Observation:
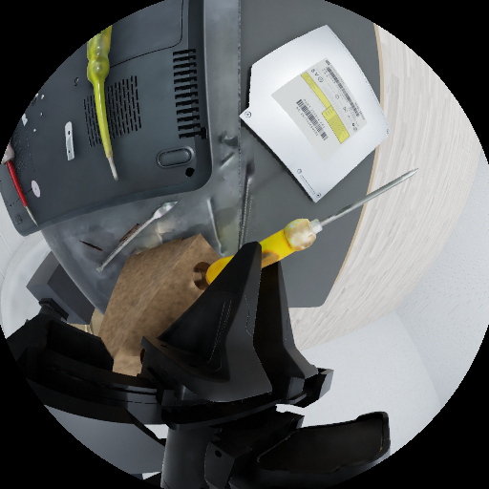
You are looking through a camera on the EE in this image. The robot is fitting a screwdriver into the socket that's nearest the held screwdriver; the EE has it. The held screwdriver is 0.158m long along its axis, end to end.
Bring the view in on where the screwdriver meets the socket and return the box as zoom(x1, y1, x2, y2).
zoom(180, 210, 310, 340)
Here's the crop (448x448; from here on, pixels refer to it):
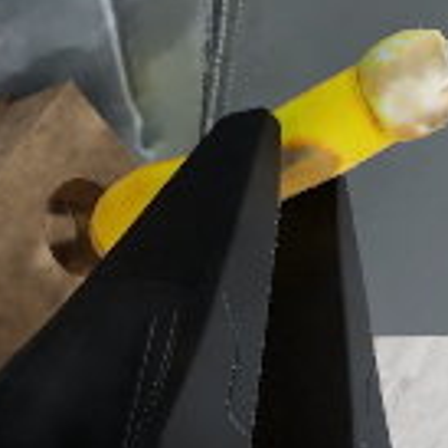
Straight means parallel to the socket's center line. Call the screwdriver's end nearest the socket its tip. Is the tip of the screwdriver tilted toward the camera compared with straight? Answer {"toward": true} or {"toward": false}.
{"toward": true}
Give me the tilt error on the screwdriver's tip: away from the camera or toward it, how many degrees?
Toward the camera, 6°
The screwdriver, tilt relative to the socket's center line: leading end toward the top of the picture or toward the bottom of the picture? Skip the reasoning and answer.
Down
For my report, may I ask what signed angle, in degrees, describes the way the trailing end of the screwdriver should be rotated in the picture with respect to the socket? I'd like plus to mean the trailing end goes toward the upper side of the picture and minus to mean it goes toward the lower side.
-16°
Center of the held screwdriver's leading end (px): (109, 239)
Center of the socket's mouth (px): (86, 227)
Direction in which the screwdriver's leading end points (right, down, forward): [-0.77, 0.44, 0.47]
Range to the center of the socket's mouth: 14.0 cm
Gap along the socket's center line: 6.9 mm
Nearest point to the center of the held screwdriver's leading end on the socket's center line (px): (105, 225)
